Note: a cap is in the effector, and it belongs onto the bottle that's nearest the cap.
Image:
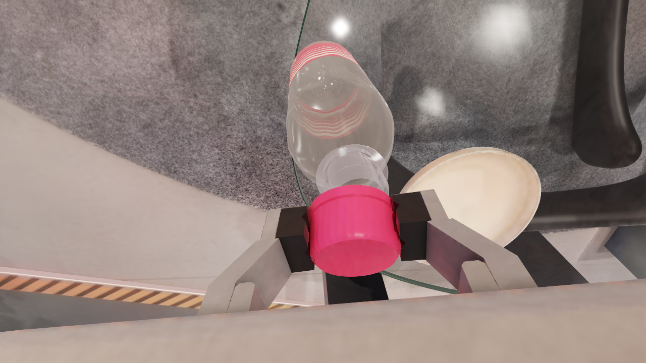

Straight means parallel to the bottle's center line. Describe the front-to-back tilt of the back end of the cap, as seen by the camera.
Leaning away from the camera
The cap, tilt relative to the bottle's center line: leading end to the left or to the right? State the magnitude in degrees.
7° right
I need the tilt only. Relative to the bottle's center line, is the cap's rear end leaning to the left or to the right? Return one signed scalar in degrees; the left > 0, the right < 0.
7
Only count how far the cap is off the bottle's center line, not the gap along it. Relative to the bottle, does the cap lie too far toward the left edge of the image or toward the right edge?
It lies too far toward the left edge.
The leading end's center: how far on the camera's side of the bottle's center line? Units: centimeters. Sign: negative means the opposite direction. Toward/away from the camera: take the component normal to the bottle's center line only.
0.39
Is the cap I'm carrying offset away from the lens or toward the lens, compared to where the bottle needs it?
It's offset toward the lens.
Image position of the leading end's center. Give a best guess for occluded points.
[351, 211]
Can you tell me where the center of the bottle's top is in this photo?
[358, 200]
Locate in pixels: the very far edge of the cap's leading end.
[358, 232]
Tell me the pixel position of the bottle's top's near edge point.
[352, 175]
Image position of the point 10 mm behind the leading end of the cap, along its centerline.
[353, 235]
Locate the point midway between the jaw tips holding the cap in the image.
[351, 210]
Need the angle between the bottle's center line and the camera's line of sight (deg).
38
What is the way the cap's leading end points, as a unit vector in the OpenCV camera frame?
[-0.02, -0.76, 0.65]
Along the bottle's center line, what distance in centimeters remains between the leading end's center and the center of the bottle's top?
1.00 cm
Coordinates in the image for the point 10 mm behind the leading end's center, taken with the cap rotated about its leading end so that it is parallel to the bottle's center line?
[355, 230]
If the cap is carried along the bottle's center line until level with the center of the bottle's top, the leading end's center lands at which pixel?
[347, 195]
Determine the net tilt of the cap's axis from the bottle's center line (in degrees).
16
